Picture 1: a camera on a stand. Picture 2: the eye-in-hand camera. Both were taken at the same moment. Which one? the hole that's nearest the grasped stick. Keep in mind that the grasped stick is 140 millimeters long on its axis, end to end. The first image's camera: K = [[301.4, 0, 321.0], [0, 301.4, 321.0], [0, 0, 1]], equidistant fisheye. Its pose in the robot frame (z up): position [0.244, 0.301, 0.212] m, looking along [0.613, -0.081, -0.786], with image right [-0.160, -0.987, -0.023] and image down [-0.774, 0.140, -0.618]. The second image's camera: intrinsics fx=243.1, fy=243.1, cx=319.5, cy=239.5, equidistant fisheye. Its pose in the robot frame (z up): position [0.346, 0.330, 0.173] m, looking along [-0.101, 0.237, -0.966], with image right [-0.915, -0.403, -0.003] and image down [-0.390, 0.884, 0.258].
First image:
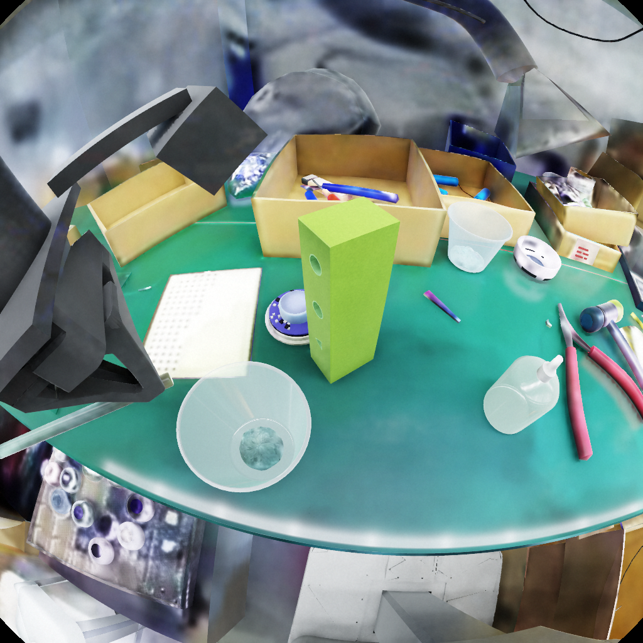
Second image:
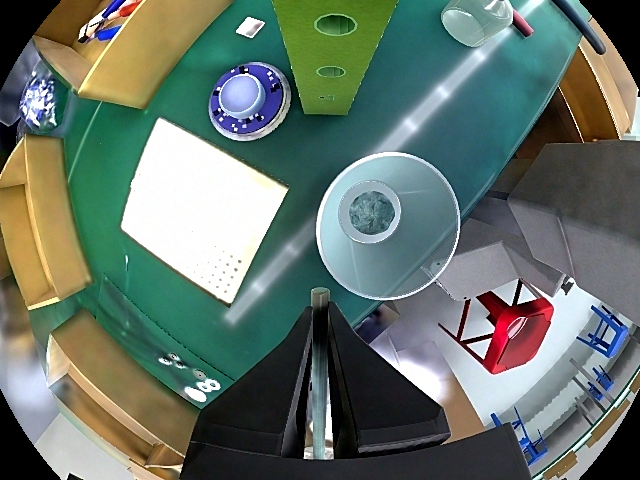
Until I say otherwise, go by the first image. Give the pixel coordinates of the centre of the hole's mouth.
(317, 309)

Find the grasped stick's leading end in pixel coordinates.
(171, 378)

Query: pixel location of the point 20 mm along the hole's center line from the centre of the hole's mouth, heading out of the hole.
(288, 324)

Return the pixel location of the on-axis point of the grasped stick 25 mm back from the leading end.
(133, 394)

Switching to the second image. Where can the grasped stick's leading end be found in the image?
(320, 289)

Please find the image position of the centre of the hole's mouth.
(331, 72)

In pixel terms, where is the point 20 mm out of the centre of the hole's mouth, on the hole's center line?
(330, 115)

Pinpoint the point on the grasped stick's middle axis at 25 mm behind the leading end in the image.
(320, 337)

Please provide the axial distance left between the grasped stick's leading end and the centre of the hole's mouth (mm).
94.6 mm

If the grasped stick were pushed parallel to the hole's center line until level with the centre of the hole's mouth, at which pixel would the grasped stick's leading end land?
(325, 71)

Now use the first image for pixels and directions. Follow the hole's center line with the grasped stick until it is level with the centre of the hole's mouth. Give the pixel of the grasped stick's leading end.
(315, 307)

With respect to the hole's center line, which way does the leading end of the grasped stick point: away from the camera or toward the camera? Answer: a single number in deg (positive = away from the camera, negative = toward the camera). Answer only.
6

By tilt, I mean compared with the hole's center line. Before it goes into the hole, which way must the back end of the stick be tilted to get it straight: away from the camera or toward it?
The back end must be tilted 6° away from the camera.

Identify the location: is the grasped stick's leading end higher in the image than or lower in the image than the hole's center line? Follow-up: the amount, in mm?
higher, 1.9 mm

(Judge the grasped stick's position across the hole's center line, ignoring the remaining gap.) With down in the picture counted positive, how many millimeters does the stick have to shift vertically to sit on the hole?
1.9 mm

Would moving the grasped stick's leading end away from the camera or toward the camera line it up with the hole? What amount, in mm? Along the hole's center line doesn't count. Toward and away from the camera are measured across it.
toward, 1.3 mm

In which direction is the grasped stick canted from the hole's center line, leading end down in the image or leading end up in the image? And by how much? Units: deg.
down, 4°

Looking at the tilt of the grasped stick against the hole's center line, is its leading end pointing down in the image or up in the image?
down
